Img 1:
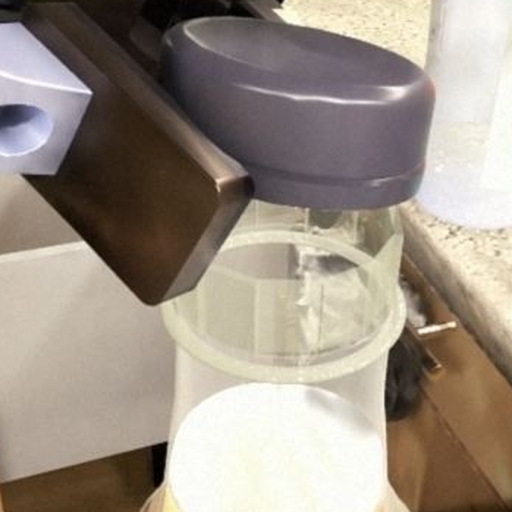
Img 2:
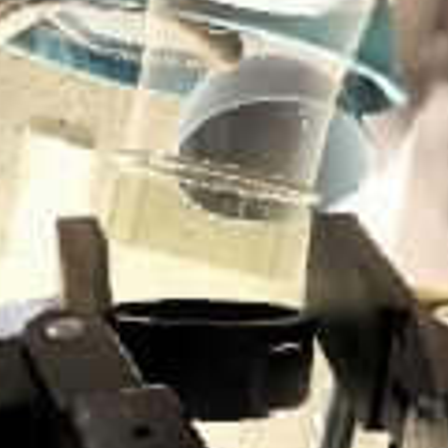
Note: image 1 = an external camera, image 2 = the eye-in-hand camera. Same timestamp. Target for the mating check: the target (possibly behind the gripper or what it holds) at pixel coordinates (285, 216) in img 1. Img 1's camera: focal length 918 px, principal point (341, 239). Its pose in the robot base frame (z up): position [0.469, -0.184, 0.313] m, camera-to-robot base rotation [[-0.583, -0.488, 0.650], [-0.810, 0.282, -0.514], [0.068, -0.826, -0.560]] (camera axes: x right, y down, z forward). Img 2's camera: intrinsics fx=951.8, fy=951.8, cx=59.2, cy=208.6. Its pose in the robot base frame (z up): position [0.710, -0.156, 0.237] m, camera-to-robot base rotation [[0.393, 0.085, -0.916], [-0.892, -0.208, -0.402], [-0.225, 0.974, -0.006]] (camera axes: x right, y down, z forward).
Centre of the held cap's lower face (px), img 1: (285, 155)
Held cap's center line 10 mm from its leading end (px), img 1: (296, 90)
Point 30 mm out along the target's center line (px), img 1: (293, 22)
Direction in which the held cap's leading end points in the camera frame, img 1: [-0.19, 0.90, 0.39]
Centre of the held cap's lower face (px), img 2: (202, 309)
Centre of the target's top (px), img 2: (194, 261)
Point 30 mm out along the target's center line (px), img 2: (156, 423)
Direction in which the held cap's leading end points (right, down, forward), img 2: [0.01, -1.00, -0.01]
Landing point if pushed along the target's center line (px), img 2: (212, 265)
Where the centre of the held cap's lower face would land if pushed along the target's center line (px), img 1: (283, 202)
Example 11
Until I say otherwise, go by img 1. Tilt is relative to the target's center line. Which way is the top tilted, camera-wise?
Away from the camera.
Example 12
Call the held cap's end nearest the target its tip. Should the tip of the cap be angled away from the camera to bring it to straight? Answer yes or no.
yes
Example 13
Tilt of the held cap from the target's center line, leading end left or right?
Left
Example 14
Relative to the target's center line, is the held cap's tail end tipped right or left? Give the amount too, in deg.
7.4 degrees right
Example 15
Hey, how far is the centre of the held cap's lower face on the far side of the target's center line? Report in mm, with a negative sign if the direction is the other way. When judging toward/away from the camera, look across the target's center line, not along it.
3.9
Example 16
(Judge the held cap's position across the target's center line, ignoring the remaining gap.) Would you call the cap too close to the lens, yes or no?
No
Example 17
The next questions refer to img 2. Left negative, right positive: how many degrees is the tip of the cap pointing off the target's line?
-12.2°
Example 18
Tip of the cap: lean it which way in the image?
Right
